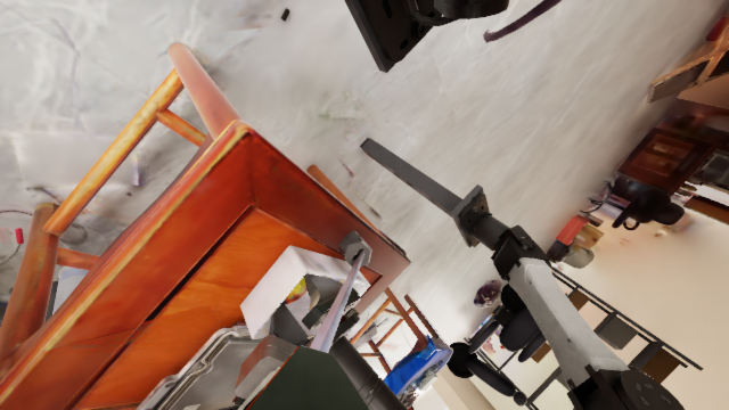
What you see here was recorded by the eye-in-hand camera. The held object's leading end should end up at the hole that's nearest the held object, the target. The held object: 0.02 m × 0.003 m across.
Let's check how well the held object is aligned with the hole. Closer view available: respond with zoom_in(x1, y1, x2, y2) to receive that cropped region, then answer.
zoom_in(290, 190, 410, 310)
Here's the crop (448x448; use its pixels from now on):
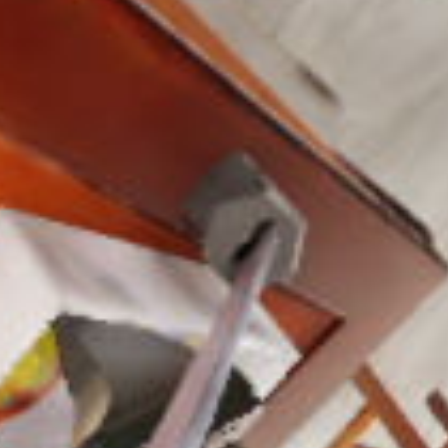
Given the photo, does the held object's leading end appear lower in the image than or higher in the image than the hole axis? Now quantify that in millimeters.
Lower, 6 mm
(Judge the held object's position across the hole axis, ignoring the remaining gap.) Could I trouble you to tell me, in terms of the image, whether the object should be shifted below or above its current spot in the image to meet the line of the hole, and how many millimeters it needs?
Above, 6 mm
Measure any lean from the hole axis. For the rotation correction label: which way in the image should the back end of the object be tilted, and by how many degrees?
Left, 3°
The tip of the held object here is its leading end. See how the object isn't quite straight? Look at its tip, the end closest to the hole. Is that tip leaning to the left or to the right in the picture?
Left
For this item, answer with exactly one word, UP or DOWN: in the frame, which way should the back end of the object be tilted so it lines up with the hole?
UP
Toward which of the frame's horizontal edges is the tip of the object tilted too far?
Toward the top edge
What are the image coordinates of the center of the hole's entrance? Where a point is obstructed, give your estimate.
(249, 242)
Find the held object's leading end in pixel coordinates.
(257, 261)
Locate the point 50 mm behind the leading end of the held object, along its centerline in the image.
(245, 287)
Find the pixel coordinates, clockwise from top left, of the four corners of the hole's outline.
(267, 215), (276, 224), (232, 270), (223, 261)
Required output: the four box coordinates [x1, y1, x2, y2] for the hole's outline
[223, 215, 276, 270]
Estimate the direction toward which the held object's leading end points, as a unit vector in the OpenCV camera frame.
[0.05, 0.06, 1.00]
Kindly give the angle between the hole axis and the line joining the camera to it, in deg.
9°
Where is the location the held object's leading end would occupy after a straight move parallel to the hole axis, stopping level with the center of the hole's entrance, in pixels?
(258, 260)
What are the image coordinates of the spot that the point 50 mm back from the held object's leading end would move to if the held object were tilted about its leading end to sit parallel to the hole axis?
(234, 277)
